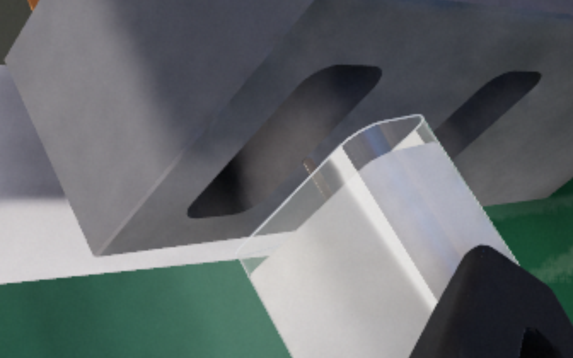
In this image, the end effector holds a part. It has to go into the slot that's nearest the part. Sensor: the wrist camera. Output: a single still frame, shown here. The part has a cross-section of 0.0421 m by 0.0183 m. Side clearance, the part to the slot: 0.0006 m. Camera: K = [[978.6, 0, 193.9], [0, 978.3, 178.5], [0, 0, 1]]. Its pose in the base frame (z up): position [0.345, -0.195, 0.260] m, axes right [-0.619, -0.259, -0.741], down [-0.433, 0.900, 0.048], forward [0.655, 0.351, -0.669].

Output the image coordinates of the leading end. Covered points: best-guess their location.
[306, 159]
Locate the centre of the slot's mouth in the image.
[281, 146]
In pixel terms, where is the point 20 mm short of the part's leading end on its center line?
[365, 259]
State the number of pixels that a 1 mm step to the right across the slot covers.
5.7
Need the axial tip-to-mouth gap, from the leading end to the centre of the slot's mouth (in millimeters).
5.0 mm
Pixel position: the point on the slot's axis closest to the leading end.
[294, 169]
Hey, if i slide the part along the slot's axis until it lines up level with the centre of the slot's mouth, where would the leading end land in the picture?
[292, 136]
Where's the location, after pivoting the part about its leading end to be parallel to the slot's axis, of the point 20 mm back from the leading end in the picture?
[364, 257]
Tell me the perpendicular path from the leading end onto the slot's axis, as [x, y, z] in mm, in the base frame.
[1.4, 2.5, 0.6]
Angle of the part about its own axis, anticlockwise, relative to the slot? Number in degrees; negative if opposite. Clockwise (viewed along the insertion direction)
7
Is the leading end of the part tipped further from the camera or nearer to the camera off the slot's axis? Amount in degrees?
Nearer, 4°
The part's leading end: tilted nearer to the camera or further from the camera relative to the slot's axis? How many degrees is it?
Nearer, 4°
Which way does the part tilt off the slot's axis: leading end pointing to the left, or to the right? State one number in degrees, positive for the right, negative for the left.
0
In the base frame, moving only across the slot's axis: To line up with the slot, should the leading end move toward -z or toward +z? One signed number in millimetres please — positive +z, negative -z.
0.6
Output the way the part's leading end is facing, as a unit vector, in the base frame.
[0.86, -0.51, 0.06]
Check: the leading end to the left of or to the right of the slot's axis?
Right
